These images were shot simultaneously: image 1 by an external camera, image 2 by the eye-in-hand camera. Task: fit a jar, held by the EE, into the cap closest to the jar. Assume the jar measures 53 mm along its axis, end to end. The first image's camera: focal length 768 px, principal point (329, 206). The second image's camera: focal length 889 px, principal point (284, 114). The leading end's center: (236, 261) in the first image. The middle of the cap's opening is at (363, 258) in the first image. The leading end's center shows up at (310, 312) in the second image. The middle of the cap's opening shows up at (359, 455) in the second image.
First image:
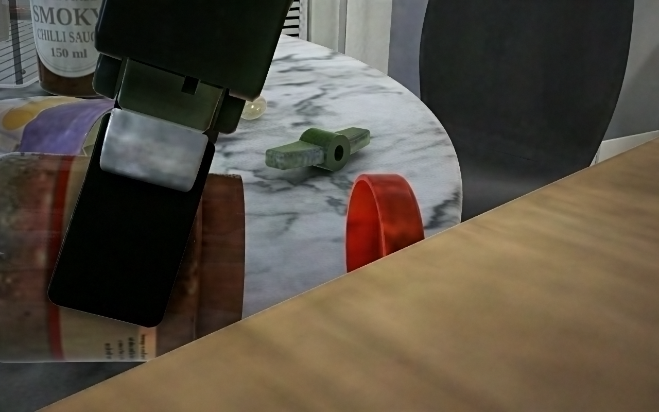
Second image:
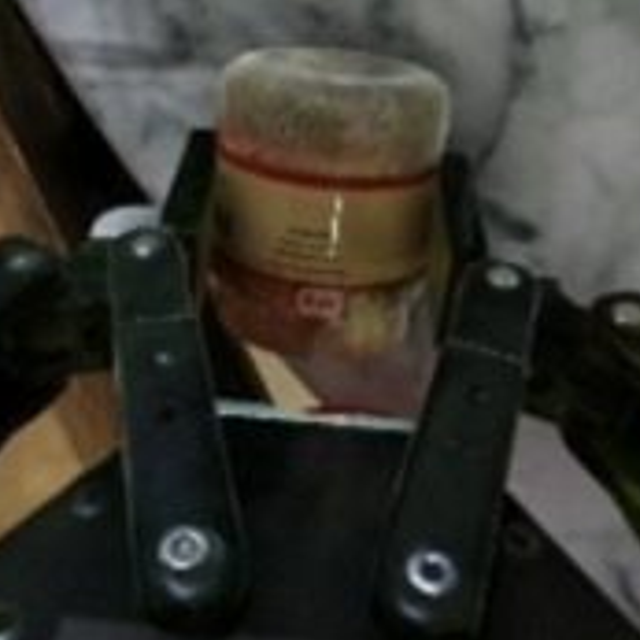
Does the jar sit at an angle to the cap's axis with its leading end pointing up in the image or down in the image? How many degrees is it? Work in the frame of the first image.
Down, 3 degrees
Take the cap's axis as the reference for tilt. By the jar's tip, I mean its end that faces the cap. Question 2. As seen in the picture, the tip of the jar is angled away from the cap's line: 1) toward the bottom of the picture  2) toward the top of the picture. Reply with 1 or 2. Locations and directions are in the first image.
1
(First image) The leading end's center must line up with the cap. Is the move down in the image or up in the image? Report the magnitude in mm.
Down, 0.6 mm
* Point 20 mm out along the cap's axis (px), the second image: (370, 372)
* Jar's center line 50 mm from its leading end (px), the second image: (335, 80)
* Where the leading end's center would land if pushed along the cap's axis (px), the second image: (294, 453)
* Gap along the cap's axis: 32.9 mm
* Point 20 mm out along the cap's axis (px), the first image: (284, 261)
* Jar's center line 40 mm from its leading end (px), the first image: (51, 257)
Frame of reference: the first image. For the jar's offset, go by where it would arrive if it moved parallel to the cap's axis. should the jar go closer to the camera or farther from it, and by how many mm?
farther from the camera, 14.4 mm
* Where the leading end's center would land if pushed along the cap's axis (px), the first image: (377, 255)
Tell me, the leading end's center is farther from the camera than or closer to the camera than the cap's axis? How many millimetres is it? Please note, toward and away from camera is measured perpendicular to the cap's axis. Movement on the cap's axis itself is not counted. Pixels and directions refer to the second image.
Closer, 3.2 mm
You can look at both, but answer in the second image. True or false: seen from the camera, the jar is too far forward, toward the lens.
True
